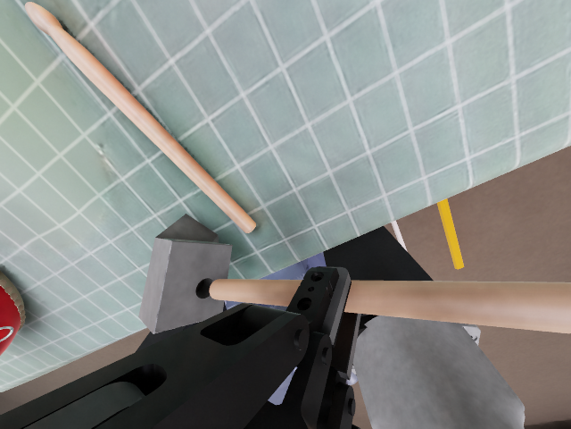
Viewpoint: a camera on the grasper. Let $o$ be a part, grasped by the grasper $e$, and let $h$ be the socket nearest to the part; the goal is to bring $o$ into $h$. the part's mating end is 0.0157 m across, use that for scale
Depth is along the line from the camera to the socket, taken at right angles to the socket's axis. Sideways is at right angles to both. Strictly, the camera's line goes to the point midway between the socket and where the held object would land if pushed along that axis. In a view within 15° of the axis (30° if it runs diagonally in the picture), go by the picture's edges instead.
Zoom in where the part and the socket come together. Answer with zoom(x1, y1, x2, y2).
zoom(170, 240, 270, 340)
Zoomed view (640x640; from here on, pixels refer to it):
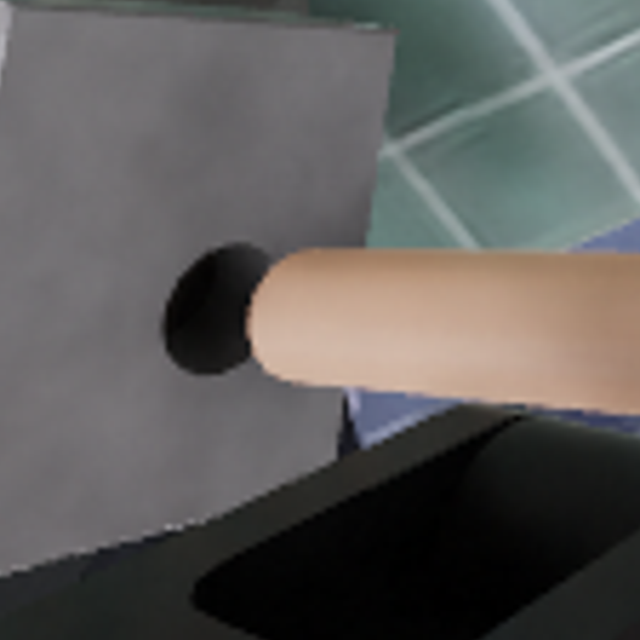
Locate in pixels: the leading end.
(290, 313)
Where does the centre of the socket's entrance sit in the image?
(225, 309)
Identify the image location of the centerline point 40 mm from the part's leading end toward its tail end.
(520, 325)
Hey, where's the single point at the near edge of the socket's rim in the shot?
(174, 286)
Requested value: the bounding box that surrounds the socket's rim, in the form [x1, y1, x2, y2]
[162, 243, 282, 376]
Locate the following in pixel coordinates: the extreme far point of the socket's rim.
(272, 329)
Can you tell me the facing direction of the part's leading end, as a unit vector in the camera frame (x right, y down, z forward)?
[-0.84, 0.17, 0.51]
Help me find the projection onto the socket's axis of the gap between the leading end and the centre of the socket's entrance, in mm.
12 mm
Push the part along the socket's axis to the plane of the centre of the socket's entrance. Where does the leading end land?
(241, 291)
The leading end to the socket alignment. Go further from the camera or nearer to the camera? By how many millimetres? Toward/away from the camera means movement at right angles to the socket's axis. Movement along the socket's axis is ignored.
Nearer, 1 mm
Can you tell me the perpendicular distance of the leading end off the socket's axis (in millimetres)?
3 mm
